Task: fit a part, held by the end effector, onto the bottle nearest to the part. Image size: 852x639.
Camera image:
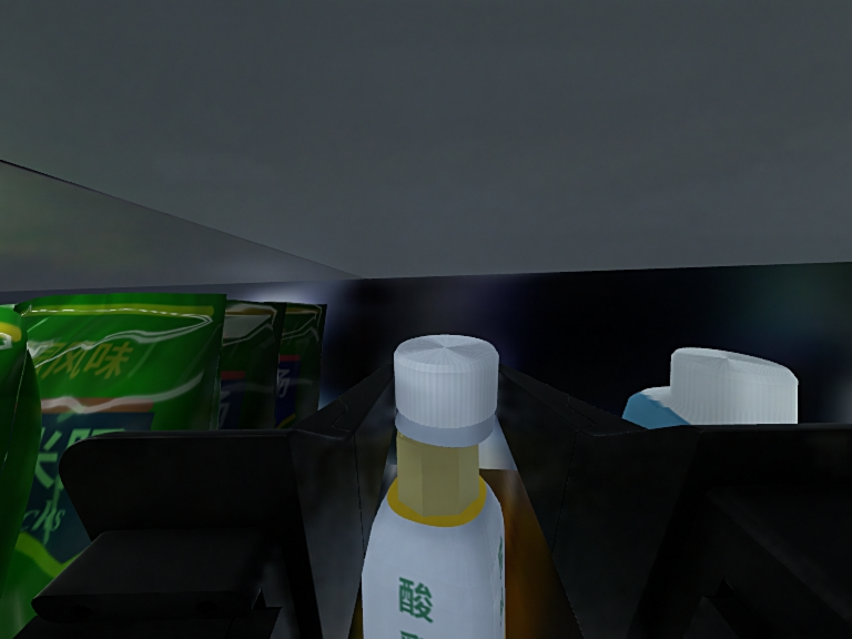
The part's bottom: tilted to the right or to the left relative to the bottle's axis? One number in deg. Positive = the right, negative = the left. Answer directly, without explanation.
-0.8
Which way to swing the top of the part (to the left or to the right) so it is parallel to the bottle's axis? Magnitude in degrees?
Left, 0.8°
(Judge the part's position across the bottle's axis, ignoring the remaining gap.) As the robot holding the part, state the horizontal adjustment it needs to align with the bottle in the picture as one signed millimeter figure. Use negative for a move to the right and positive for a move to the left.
+3 mm
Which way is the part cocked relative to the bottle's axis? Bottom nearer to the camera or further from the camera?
Further
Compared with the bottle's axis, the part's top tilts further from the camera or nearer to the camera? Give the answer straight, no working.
Nearer
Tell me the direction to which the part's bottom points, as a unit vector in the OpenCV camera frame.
[0.02, 0.98, 0.21]
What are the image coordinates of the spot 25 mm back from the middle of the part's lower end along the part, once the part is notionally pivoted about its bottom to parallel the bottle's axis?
(444, 348)
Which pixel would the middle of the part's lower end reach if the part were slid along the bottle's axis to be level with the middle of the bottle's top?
(445, 428)
